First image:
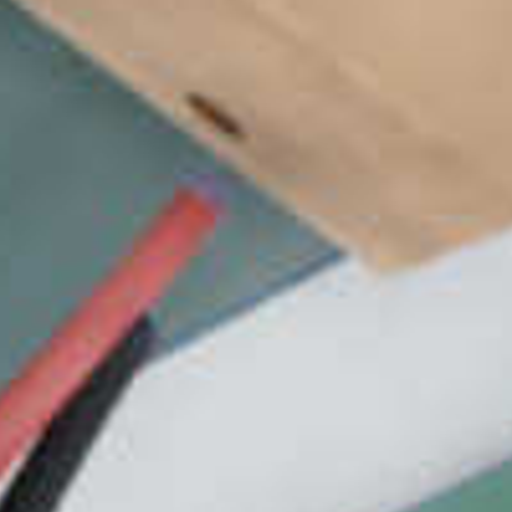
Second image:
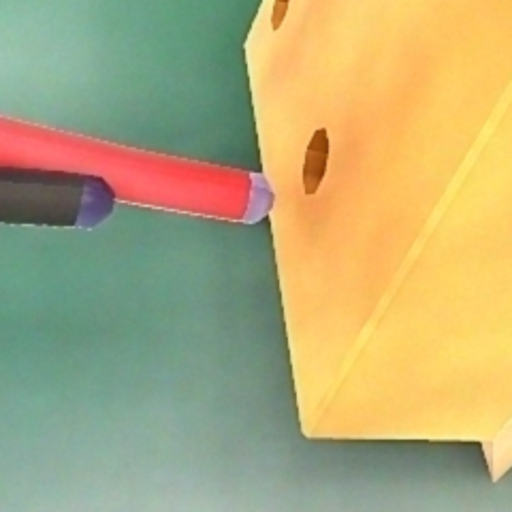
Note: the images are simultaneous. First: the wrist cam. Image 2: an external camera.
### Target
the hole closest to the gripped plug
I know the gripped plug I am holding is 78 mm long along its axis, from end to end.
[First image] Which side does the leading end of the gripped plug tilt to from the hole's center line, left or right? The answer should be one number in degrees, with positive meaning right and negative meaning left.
-1
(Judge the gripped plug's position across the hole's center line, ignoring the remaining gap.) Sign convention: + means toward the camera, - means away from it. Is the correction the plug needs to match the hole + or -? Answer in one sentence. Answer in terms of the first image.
The correction is +.
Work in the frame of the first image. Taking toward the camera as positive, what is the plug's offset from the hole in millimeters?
-3.2 mm
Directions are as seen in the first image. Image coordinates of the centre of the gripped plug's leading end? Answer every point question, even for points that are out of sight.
(218, 177)
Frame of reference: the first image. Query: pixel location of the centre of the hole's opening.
(216, 116)
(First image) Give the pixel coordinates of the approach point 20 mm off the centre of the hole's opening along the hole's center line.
(91, 278)
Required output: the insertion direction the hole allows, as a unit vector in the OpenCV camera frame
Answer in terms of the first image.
[0.60, -0.77, 0.24]
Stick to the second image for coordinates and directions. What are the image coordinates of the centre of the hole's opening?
(315, 161)
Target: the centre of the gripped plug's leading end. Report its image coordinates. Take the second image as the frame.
(272, 200)
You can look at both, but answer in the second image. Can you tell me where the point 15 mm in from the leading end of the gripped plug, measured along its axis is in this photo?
(117, 179)
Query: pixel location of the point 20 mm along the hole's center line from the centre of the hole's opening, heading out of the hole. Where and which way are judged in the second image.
(118, 123)
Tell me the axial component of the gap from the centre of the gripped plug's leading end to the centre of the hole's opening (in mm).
4.0
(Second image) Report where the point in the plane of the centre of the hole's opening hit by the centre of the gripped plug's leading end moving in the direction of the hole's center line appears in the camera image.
(309, 206)
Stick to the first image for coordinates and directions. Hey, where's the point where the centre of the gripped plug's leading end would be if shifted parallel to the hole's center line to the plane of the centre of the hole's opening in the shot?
(241, 146)
